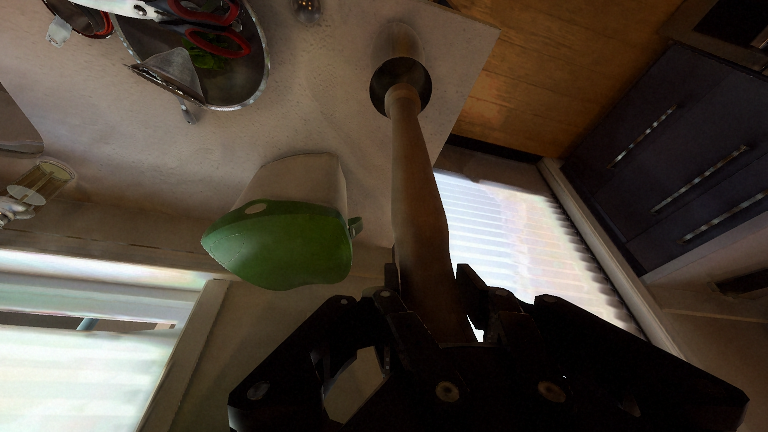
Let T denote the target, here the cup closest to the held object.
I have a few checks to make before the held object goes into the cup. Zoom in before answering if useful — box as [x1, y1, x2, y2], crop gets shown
[320, 0, 530, 210]
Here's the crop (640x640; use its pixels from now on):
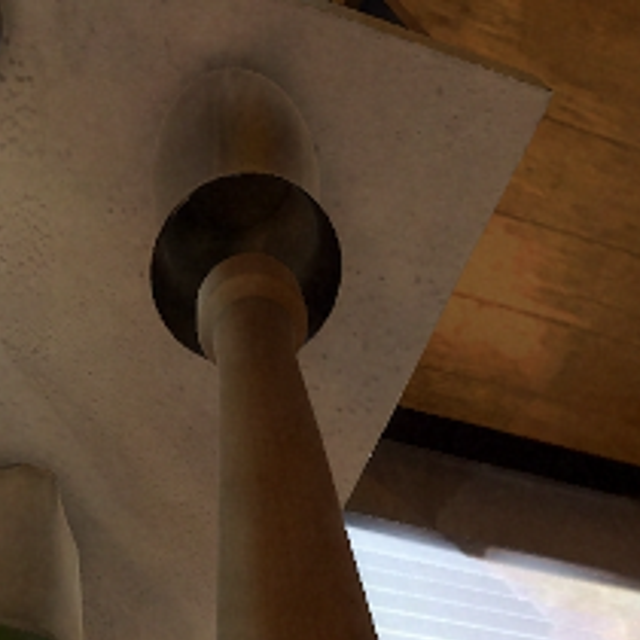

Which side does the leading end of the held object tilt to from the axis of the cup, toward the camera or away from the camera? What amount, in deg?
Toward, 1 degree

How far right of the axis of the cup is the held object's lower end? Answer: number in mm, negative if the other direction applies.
-0.4

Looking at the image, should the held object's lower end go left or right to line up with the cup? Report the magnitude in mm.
Right, 0.4 mm

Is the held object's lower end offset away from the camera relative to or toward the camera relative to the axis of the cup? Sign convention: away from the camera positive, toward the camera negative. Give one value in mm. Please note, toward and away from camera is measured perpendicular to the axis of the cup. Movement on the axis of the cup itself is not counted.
-7.2

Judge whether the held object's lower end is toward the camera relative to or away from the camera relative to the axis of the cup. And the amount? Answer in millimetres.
Toward, 7.2 mm
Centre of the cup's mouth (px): (246, 276)
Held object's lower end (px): (248, 304)
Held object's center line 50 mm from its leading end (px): (258, 373)
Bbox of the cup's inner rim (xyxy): [153, 174, 339, 362]
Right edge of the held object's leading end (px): (300, 294)
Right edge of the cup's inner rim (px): (340, 259)
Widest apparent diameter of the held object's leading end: 105 px
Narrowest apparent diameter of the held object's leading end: 99 px
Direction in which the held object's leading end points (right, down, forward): [-0.02, -0.75, 0.66]
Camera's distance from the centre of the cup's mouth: 37.6 cm
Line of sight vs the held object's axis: 26 degrees

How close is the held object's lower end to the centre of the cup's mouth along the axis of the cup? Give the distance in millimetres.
Hard to tell from this far: probably 22 to 60 mm. A closer look would help.
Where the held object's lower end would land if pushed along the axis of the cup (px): (243, 259)
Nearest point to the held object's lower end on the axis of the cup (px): (252, 322)
